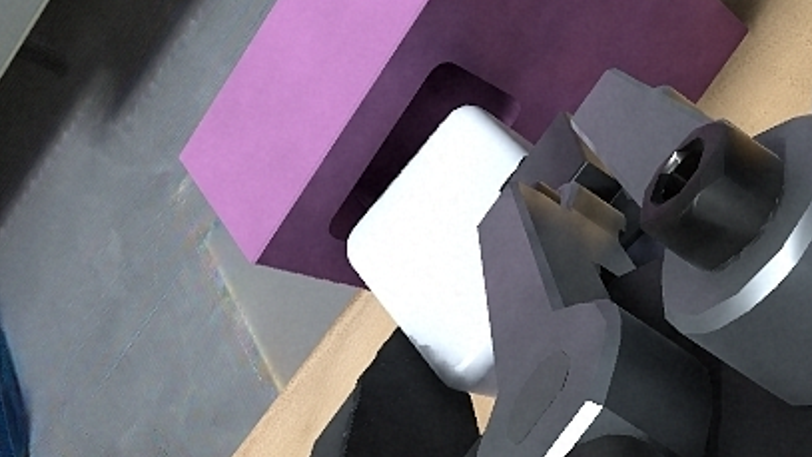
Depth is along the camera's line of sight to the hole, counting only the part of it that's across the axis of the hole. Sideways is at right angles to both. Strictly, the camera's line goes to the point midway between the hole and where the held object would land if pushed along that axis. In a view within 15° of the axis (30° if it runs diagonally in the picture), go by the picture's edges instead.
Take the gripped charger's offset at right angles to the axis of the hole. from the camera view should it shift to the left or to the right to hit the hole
to the right
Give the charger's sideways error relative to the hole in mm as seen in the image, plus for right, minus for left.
-2.3 mm
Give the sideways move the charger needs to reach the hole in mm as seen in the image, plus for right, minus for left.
+2.3 mm
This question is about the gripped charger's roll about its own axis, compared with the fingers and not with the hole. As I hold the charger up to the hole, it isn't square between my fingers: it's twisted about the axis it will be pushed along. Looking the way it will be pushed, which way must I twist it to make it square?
Counterclockwise
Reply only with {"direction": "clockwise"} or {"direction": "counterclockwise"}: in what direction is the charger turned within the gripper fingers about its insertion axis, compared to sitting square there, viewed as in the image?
{"direction": "clockwise"}
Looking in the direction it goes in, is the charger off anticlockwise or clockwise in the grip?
clockwise
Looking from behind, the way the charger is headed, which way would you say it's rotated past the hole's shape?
Clockwise.
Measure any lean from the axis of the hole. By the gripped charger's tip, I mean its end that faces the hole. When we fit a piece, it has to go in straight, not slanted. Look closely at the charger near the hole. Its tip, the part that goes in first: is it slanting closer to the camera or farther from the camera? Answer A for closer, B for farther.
A
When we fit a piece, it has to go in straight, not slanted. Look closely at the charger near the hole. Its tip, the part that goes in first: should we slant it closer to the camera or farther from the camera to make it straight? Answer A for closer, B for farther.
B
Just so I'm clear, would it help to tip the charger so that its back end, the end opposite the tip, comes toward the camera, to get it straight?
Yes
